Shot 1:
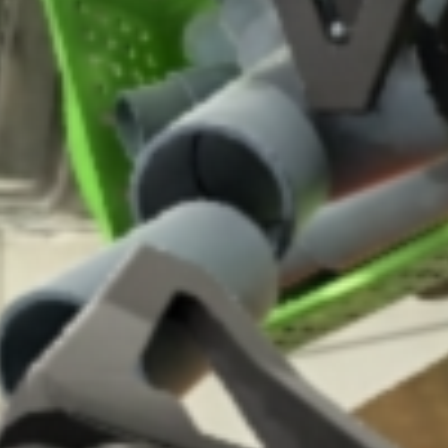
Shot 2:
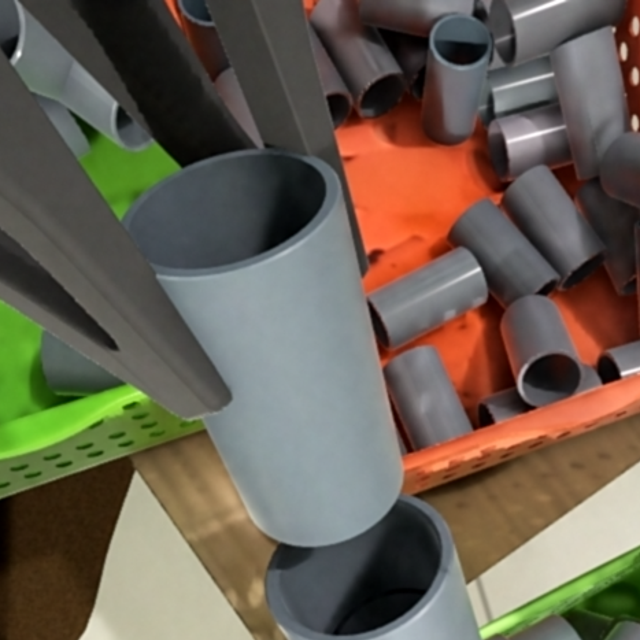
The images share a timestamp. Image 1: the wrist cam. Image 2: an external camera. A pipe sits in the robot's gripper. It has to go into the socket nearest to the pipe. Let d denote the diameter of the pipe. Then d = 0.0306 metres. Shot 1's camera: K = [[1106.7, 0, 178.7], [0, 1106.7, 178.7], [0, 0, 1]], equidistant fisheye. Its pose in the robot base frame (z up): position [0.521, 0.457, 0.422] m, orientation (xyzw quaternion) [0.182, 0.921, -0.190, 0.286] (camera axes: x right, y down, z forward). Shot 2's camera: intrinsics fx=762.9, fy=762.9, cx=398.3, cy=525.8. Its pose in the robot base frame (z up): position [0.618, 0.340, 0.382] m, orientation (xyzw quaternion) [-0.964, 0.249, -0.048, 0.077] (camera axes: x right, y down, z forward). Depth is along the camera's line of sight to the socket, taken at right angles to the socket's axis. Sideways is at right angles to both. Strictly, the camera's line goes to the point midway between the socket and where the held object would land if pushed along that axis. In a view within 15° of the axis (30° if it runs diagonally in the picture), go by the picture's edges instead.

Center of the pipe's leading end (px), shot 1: (210, 272)
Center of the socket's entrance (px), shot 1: (210, 206)
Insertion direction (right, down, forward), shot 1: [0.35, -0.30, 0.89]
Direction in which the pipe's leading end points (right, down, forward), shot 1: [0.44, -0.23, 0.87]
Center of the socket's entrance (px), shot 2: (356, 561)
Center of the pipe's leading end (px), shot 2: (324, 481)
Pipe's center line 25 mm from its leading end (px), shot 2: (289, 383)
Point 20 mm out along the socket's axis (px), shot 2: (324, 491)
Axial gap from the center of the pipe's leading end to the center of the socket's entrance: 12.8 mm
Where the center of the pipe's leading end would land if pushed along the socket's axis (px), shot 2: (343, 524)
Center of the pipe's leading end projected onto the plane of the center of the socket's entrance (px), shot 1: (229, 250)

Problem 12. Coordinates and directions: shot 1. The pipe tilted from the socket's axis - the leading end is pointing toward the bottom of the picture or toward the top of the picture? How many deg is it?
3° down

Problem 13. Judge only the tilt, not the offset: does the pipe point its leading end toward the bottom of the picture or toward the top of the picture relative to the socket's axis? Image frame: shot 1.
Down

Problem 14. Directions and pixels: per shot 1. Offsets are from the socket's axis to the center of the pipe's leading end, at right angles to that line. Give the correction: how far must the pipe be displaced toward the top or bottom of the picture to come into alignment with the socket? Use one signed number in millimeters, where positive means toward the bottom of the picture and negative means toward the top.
-9.6 mm

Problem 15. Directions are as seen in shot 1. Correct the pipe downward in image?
No

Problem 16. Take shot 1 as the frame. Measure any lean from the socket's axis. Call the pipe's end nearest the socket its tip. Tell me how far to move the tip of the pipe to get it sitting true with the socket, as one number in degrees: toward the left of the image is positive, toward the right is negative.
5°

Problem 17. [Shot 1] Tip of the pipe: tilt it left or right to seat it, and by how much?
Left by 5°
